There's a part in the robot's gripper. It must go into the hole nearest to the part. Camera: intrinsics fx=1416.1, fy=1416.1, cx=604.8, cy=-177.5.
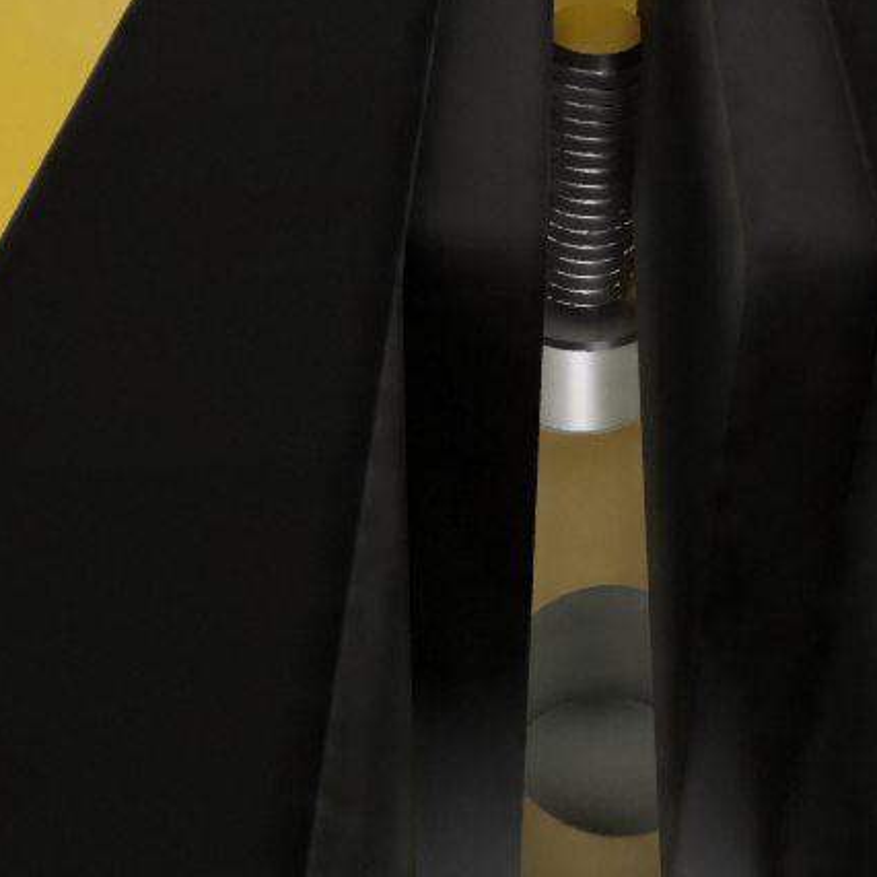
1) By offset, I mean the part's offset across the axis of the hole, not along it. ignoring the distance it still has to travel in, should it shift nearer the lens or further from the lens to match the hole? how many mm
further from the lens, 1 mm
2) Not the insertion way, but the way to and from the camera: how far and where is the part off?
1 mm too close to the camera
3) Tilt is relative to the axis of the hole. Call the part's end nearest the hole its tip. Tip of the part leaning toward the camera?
Yes
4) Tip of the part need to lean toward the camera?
No
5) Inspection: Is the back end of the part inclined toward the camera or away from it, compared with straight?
The back end is inclined 5° away from the camera.
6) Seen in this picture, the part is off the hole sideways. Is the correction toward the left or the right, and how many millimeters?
Toward the right, 4 mm
